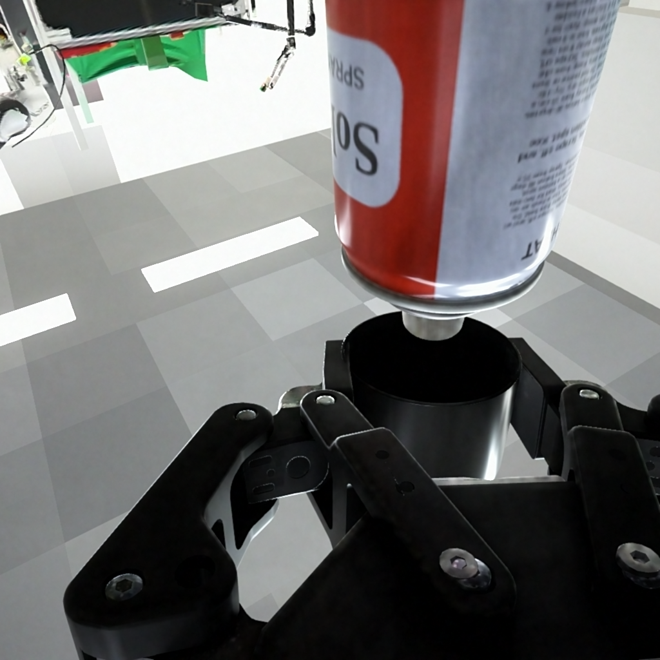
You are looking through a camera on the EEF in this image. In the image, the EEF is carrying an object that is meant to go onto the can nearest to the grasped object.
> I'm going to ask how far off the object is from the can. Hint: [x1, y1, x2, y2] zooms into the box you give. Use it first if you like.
[290, 240, 540, 490]
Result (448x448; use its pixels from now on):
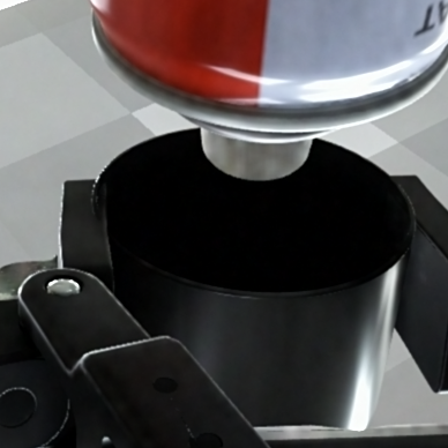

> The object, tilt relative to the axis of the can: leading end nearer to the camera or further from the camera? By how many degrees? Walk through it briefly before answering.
Leading end at (249, 197)
30 mm back along its center line: (237, 336)
If it were straight, that would be at (237, 314)
The difference has a component of 24.0 px nearer to the camera
At about 4.2 px/mm, that's 24.0 / 4.2 = 5.7 mm
Its back end leans asin(5.7 / 30) = 11° that way, so its leading end points further from the camera
Answer: further, 11°

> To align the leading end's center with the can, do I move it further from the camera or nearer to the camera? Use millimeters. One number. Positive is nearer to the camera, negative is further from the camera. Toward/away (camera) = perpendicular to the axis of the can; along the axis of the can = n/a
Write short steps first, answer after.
Leading end at (249, 197), can at (255, 148)
Gap along the axis ≈ 10.7 mm
Pushed straight on, it lands at (254, 148)
Its miss has a component of 0.1 px further from the camera
Scale that way ≈ 4.0 px/mm
Offset = 0.1 / 4.0 = 0.0 mm
Answer: 0.0
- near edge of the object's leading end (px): (239, 293)
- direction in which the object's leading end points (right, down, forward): [-0.02, -0.87, -0.50]
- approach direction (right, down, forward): [-0.05, -0.76, -0.65]
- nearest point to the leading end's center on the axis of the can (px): (250, 197)
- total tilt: 11°
